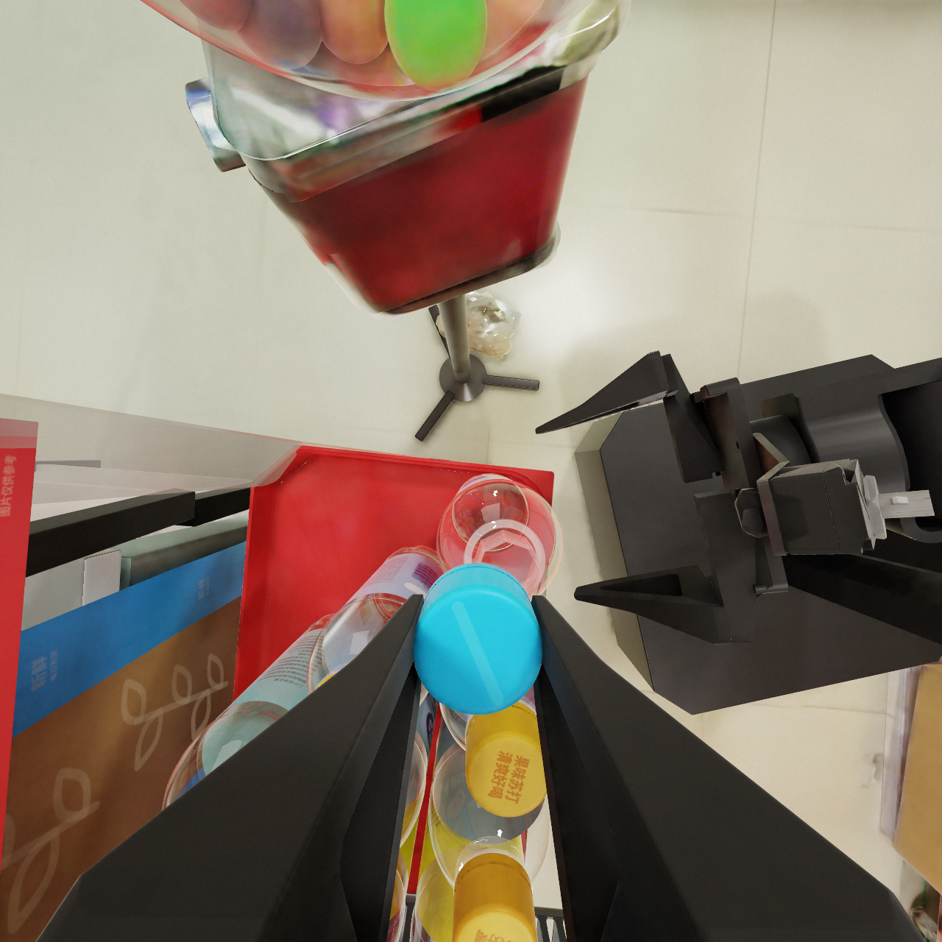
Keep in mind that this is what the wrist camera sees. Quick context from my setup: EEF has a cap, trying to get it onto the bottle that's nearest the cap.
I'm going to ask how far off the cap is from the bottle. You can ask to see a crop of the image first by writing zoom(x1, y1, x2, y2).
zoom(350, 470, 580, 700)
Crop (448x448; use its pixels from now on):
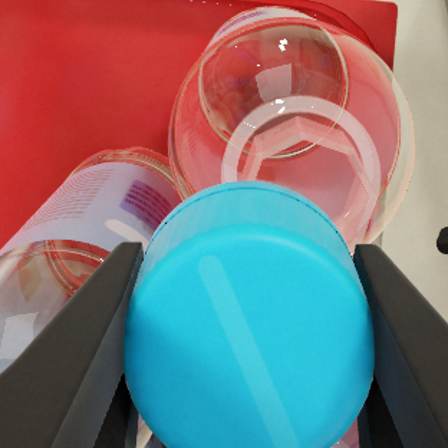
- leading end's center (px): [247, 288]
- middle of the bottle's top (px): [308, 200]
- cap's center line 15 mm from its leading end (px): [248, 336]
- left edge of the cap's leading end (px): [139, 303]
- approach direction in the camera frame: [0.01, -0.02, 1.00]
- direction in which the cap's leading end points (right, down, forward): [0.01, -0.02, 1.00]
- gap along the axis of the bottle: 31.7 mm
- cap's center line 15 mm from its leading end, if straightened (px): [247, 335]
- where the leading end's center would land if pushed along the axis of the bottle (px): [246, 222]
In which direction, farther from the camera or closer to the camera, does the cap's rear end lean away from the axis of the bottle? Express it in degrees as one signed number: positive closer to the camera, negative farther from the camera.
0
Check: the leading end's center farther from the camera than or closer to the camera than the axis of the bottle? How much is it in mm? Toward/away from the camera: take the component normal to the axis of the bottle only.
2.2 mm farther
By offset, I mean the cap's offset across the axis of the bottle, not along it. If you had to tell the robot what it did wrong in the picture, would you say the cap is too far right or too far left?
I'd say it's too far left.
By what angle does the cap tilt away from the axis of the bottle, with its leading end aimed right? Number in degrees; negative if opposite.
0
